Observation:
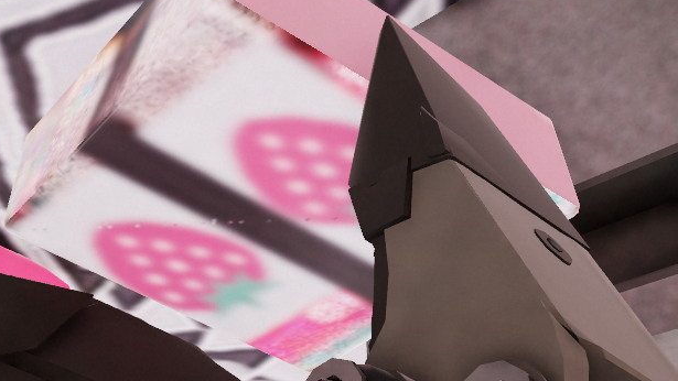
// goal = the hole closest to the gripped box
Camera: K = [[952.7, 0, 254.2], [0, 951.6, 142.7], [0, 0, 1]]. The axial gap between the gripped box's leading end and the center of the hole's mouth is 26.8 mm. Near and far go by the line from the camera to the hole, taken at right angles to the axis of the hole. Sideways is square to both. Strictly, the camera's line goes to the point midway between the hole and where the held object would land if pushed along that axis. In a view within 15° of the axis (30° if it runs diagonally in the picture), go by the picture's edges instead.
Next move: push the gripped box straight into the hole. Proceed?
Not yet. Tilt the gripped box's rear end 6° closer to the camera, pivoting on its leading end. Roll it 9° clockwise, as seen from its rear end. Shift the gripped box 10 mm up in the image and 4 mm farther from the camera. Then slide it straight in.
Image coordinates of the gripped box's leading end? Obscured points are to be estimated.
(427, 256)
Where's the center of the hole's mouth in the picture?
(538, 257)
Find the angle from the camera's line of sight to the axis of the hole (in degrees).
39°
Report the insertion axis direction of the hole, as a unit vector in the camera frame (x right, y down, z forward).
[0.71, 0.44, 0.55]
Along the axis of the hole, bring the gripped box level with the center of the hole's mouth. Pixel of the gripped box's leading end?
(523, 314)
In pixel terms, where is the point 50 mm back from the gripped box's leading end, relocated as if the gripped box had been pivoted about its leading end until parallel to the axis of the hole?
(186, 109)
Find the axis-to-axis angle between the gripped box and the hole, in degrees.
6°
